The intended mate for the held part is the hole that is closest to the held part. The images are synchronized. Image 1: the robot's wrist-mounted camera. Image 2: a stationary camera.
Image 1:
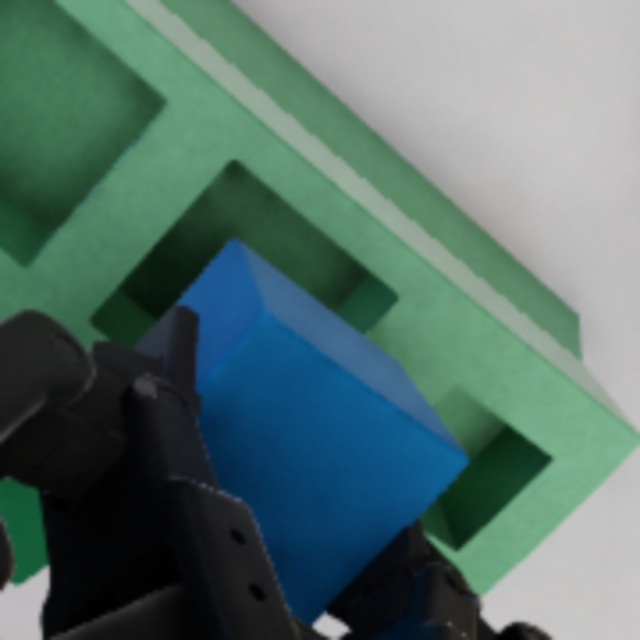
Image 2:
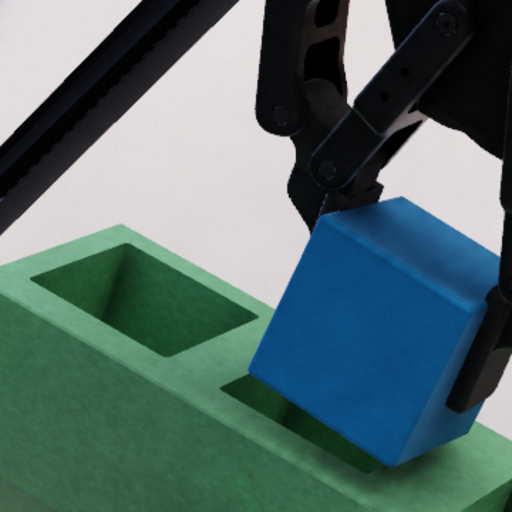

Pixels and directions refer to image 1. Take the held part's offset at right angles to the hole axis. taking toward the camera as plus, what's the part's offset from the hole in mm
-14.2 mm
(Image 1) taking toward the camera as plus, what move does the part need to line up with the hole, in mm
+14.2 mm
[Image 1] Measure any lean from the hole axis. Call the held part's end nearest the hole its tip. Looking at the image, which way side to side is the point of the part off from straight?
Left
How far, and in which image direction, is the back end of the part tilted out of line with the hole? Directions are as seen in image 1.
7° to the right
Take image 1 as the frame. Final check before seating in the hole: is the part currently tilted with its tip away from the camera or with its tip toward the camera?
It is tilted with its tip 2° away from the camera.
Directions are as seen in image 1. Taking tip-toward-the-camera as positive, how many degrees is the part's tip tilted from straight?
-2 degrees
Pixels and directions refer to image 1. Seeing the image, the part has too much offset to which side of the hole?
The right
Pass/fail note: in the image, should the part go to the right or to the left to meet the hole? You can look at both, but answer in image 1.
To the left
